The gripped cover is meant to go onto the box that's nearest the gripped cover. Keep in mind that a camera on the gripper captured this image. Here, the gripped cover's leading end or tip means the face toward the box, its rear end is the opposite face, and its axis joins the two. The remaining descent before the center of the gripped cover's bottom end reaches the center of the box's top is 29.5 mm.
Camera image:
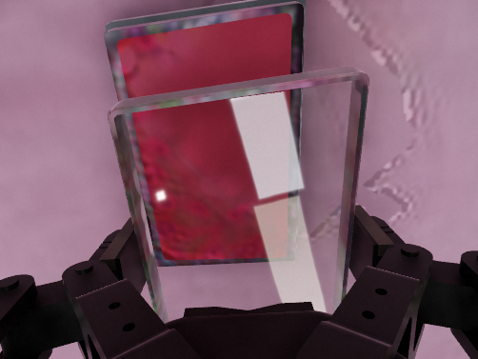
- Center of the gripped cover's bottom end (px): (244, 237)
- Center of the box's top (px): (215, 163)
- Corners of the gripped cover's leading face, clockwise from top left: (106, 82), (360, 66), (334, 338), (170, 347)
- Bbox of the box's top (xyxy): [93, 4, 305, 268]
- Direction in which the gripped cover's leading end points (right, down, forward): [-0.02, -0.47, 0.88]
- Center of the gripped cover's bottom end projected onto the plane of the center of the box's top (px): (243, 197)
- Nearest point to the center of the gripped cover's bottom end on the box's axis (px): (210, 199)
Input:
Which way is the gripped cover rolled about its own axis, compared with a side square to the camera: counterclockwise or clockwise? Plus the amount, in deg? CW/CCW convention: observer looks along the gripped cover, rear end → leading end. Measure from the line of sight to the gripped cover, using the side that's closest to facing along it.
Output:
Counterclockwise, 1°
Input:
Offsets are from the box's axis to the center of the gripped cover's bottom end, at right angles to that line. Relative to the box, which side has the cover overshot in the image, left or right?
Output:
Right
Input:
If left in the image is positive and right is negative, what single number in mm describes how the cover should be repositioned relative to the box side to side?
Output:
+14 mm
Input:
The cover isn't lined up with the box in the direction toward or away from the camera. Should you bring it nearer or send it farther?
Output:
Nearer
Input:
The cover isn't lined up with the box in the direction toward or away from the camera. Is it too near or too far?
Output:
Too far
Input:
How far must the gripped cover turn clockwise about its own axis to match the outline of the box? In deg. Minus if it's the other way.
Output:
0
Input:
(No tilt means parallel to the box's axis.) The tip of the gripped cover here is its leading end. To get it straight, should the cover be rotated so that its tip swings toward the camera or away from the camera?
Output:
Toward the camera
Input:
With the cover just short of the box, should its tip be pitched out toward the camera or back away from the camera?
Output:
Out toward the camera
